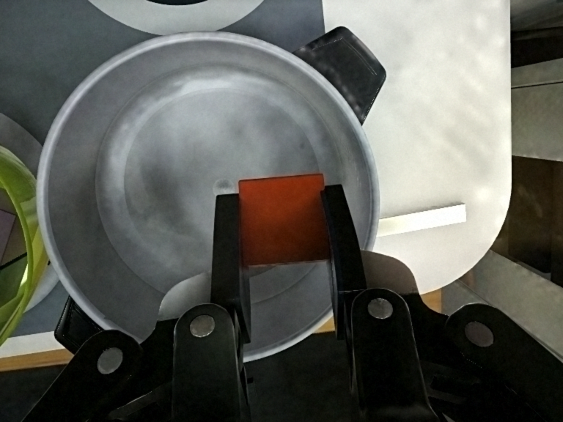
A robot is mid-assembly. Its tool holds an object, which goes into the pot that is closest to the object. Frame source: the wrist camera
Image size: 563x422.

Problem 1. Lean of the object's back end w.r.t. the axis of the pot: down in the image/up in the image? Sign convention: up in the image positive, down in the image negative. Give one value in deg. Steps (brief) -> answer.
Leading end at [286, 228]
20 mm back along its center line: [284, 220]
If it were straight, that would be at [291, 244]
The difference has a component of 23.2 px up in the image
At about 3.33 px/mm, that's 23.2 / 3.33 = 7.0 mm
Its back end leans asin(7.0 / 20) = 20° that way, so its leading end points down in the image
So: 20

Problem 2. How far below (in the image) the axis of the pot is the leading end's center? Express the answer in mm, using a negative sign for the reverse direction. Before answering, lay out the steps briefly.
Leading end at [286, 228], pot at [213, 212]
Gap along the axis ≈ 13.0 mm
Pushed straight in, it lands at [283, 219]
Its miss has a component of 8.7 px down in the image
Scale that way ≈ 2.66 px/mm
Offset = 8.7 / 2.66 = 3.3 mm
So: 3.3

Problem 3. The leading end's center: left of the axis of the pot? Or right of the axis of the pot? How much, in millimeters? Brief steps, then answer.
Leading end at [286, 228], pot at [213, 212]
Gap along the axis ≈ 13.0 mm
Pushed straight in, it lands at [283, 219]
Its miss has a component of 70.2 px right
Scale that way ≈ 2.73 px/mm
Offset = 70.2 / 2.73 = 25.7 mm
So: 25.7 mm right

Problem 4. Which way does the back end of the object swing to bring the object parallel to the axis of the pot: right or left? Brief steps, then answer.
Leading end at [286, 228]
20 mm back along its center line: [284, 220]
If it were straight, that would be at [291, 244]
The difference has a component of 7.1 px left
At about 3.43 px/mm, that's 7.1 / 3.43 = 2.1 mm
Its back end leans asin(2.1 / 20) = 6° that way, so its leading end points right
So: right

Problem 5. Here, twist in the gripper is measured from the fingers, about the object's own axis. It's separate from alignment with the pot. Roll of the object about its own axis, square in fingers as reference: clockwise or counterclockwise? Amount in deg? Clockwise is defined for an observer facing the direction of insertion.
1 degree clockwise
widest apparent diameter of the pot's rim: 330 px
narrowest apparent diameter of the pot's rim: 318 px
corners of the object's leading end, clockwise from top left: [248, 195], [319, 190], [325, 261], [252, 267]
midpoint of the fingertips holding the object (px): [283, 214]
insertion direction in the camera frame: [-0.07, -0.20, 0.98]
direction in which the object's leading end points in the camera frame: [0.04, 0.15, 0.99]
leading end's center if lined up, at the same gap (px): [209, 220]
